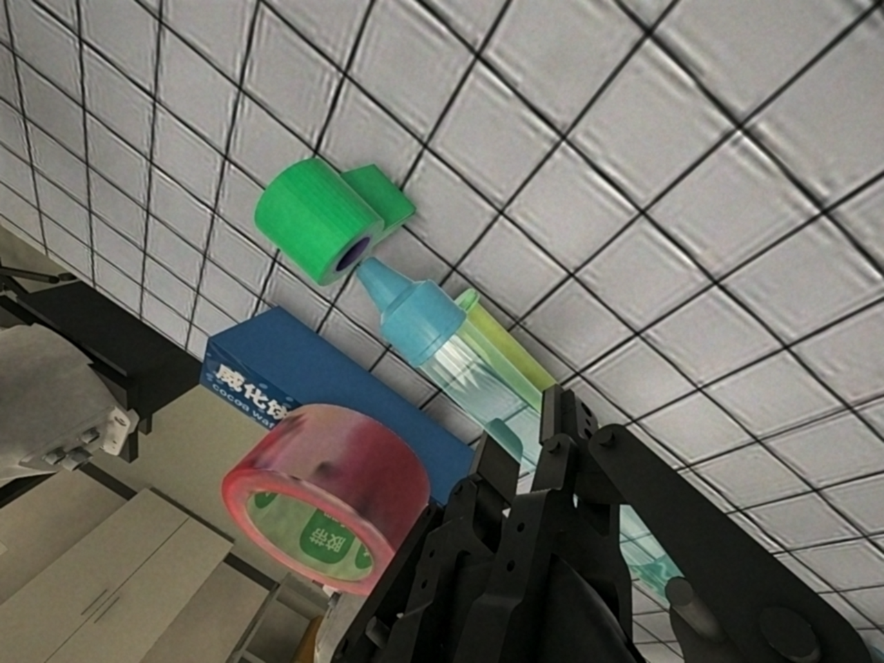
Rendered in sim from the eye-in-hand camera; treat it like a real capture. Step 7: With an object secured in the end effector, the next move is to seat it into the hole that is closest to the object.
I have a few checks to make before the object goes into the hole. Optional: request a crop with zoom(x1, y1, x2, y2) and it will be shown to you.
zoom(290, 230, 450, 390)
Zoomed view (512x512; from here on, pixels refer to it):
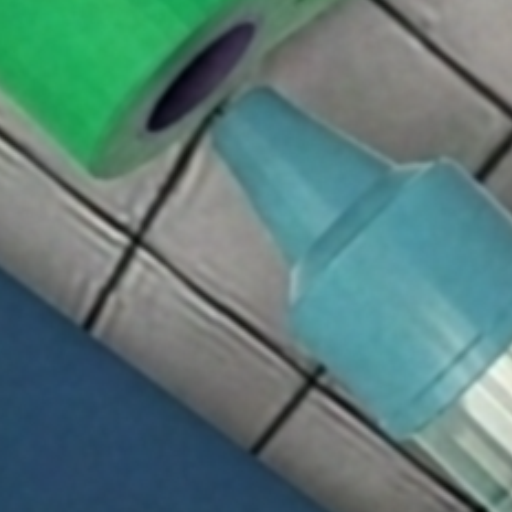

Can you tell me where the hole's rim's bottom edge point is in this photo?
(149, 132)

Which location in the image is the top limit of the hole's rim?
(254, 24)

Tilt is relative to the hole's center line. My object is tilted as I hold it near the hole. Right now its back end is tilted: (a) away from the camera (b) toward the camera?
b

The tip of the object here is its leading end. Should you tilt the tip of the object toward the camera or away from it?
toward

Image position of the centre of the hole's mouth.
(201, 78)

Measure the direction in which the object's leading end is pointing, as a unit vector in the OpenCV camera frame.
[-0.71, -0.70, -0.09]

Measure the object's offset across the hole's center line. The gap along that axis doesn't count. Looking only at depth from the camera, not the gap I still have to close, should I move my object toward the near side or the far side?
Toward the near side.

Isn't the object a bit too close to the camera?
No

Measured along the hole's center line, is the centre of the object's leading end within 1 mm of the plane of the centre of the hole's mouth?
no

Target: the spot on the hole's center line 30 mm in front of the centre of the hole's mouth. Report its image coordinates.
(366, 236)

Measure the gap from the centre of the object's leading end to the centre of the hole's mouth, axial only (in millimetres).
6

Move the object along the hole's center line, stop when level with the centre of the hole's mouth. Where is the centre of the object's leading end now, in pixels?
(206, 83)

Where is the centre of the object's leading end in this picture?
(237, 112)
